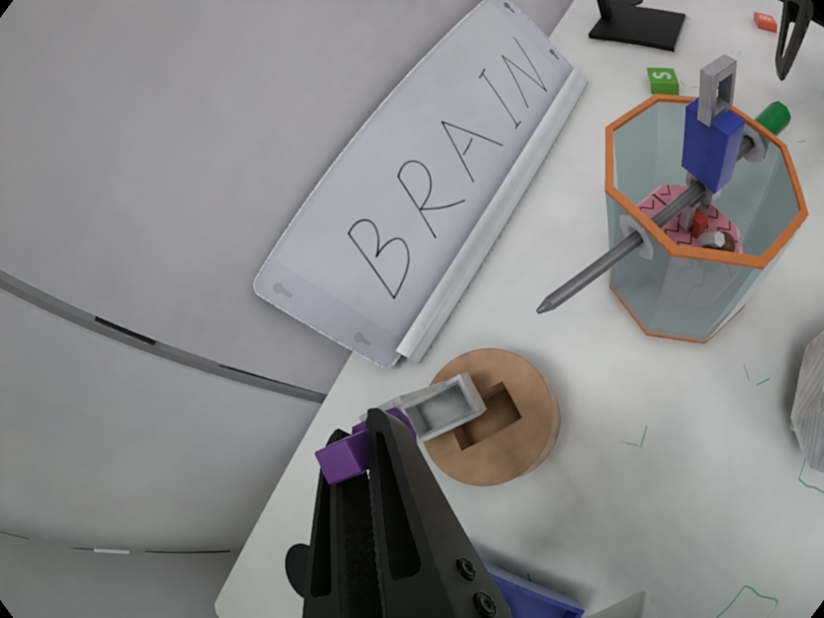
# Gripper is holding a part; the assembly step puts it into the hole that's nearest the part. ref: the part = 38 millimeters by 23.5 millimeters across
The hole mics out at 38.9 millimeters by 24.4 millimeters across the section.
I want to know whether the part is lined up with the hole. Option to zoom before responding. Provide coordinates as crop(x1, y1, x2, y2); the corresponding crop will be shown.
crop(290, 170, 650, 530)
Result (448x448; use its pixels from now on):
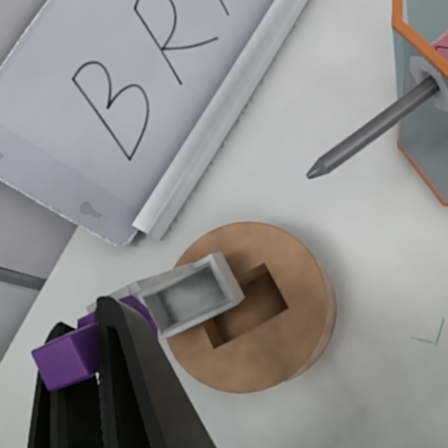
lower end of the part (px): (196, 293)
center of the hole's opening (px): (239, 306)
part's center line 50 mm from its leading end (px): (152, 316)
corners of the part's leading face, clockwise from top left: (150, 288), (220, 250), (245, 297), (172, 332)
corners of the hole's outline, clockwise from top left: (192, 303), (263, 261), (289, 307), (213, 349)
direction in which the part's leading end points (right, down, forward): [0.39, 0.10, 0.92]
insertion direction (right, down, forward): [0.50, 0.36, 0.79]
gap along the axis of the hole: 9.6 mm
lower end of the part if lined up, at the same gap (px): (231, 304)
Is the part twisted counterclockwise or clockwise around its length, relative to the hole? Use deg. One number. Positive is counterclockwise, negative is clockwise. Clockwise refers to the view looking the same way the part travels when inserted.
-3
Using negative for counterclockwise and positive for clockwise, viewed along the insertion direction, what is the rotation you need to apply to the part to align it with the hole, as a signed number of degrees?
-3°
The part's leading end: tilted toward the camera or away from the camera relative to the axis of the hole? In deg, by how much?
away, 11°
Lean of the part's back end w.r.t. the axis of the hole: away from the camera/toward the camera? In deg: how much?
toward, 11°
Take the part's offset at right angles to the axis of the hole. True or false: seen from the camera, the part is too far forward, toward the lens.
False
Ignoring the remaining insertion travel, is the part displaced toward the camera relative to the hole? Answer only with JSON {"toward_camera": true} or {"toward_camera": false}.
{"toward_camera": false}
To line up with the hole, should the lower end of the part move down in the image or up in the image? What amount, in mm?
down, 0.5 mm
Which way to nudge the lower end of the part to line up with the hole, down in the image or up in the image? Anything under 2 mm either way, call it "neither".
neither
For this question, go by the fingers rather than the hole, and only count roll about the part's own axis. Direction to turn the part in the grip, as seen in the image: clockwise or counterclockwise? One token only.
counterclockwise
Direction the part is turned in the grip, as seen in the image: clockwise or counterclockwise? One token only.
clockwise
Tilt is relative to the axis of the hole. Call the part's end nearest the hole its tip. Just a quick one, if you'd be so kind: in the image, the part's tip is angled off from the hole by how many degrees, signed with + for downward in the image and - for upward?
-14°
